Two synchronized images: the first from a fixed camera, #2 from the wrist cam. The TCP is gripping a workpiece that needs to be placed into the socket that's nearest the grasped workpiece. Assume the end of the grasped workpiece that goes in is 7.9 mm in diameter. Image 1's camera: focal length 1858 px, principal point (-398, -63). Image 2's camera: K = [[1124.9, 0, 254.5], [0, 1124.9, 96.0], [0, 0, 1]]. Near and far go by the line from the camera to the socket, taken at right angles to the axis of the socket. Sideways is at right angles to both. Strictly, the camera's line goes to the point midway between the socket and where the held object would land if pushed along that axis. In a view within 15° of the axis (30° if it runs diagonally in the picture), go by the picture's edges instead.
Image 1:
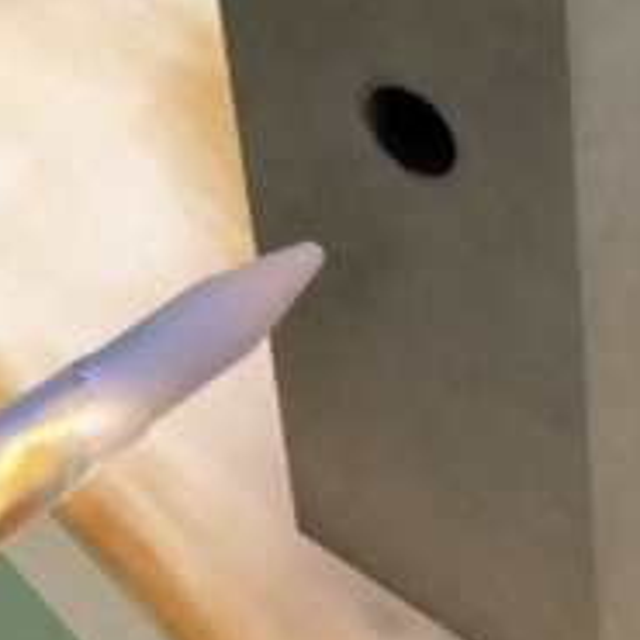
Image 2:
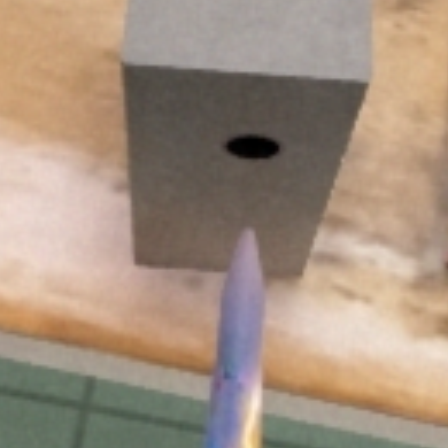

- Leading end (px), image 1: (315, 251)
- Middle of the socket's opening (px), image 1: (410, 131)
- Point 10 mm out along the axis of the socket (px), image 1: (325, 192)
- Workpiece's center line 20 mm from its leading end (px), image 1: (130, 382)
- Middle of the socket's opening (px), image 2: (252, 147)
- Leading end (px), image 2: (247, 231)
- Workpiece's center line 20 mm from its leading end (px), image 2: (238, 359)
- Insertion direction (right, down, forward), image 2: [0.04, -0.88, 0.47]
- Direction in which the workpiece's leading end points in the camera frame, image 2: [0.06, -0.88, 0.46]
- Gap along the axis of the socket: 12 mm
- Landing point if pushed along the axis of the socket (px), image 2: (251, 160)
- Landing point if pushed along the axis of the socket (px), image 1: (416, 177)
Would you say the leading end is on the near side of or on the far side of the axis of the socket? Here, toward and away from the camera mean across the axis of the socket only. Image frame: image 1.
Far side
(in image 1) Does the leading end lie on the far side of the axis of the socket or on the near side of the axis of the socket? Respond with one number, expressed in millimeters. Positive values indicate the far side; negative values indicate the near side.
+3
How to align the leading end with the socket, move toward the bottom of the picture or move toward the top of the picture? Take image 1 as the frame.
Up
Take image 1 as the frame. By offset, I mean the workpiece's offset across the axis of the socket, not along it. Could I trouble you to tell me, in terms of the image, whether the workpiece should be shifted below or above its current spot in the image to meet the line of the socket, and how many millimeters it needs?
Above, 3 mm
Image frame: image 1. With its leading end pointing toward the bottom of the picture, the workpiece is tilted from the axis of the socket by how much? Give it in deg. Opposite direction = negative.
+1
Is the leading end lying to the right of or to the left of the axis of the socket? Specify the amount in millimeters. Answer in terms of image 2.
0 mm
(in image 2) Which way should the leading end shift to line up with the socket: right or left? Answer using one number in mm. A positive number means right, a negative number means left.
0
